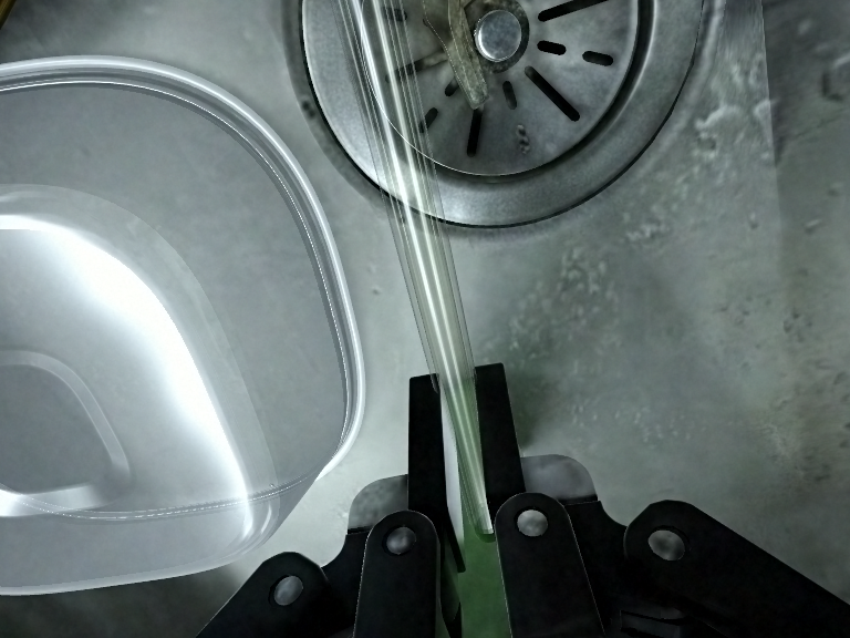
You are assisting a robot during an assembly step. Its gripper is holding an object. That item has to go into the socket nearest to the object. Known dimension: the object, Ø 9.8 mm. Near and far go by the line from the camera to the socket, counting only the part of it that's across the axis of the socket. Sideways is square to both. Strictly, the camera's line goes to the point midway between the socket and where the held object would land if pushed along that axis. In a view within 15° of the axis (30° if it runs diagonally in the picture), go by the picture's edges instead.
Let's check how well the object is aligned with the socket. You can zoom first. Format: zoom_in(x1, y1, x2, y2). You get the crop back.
zoom_in(390, 390, 550, 550)
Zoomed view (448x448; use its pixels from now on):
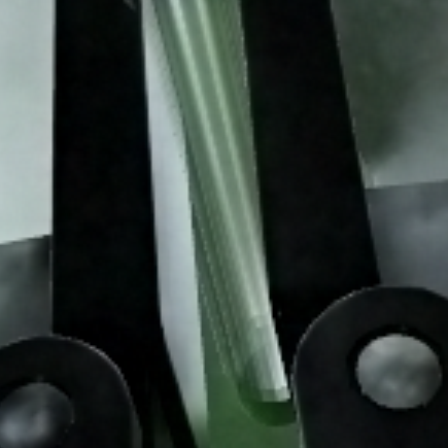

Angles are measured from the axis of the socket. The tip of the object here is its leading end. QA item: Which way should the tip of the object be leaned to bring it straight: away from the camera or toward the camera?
The tip should be leaned 11° toward the camera.

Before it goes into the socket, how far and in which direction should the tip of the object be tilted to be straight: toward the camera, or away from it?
11° toward the camera
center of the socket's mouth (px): [286, 378]
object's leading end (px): [271, 357]
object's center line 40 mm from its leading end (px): [206, 79]
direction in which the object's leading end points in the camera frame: [0.20, 0.79, 0.58]
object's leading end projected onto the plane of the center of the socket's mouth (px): [282, 375]
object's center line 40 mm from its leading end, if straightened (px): [91, 72]
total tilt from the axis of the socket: 16 degrees
